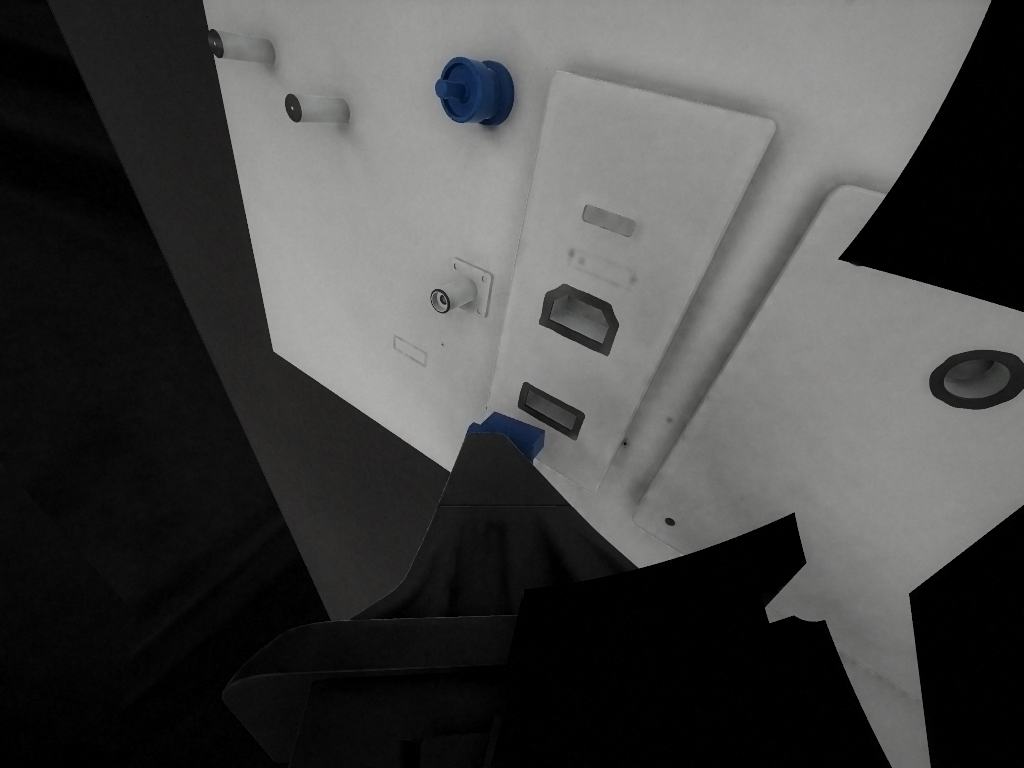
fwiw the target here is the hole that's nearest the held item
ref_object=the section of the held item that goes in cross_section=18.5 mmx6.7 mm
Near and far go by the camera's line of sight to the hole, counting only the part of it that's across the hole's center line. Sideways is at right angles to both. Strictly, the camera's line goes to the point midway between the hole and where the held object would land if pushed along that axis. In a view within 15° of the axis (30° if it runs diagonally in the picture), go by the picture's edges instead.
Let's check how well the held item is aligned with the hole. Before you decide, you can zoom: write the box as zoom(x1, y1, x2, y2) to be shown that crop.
zoom(480, 340, 610, 470)
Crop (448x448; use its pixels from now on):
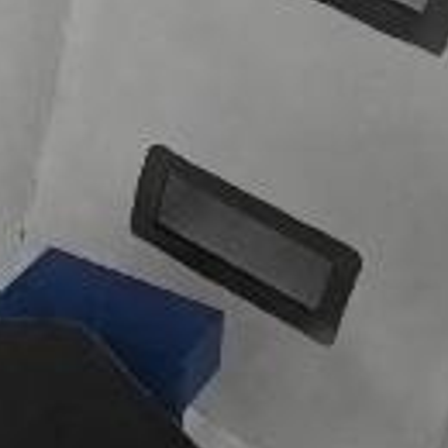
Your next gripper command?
Turn the held item 10.7° clockwise, as seen from its tail end. Move the held item 3 mm toward the bottom of the picture. Then slide it straight in.
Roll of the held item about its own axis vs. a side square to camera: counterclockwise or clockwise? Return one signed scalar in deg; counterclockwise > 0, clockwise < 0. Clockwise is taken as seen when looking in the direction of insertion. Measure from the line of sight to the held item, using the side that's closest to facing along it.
+30.9
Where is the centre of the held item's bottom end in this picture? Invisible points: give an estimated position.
(133, 305)
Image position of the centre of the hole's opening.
(239, 243)
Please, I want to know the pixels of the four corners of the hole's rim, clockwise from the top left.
(166, 169), (334, 263), (313, 317), (151, 225)
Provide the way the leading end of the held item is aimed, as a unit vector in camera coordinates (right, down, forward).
[0.51, -0.45, 0.73]
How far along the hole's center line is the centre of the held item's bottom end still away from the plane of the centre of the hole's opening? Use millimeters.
16 mm
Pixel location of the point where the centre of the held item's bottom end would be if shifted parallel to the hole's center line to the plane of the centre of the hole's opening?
(217, 224)
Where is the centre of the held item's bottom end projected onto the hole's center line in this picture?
(157, 326)
